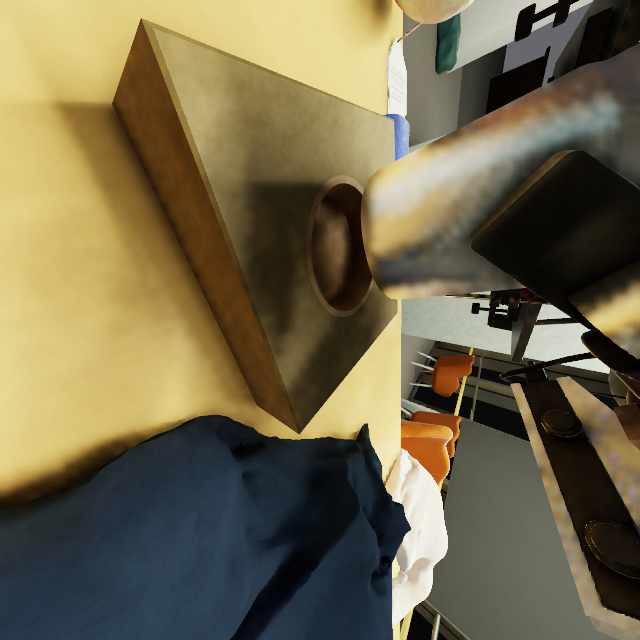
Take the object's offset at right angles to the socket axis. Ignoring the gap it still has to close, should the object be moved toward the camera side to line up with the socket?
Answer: Yes
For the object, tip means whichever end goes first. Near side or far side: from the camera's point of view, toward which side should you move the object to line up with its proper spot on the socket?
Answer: Near side
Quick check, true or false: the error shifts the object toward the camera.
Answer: False
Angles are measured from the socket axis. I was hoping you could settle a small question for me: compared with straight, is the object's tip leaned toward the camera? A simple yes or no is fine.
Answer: Yes
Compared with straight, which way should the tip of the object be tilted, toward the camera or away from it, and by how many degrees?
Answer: Away from the camera, 6°
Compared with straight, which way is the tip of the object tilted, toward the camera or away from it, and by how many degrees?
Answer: Toward the camera, 6°
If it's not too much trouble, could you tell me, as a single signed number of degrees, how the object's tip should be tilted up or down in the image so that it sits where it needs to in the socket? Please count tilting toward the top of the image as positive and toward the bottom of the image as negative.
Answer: +11°
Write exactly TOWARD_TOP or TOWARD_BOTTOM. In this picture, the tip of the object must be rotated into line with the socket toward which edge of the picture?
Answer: TOWARD_TOP
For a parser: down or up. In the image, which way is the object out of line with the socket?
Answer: up
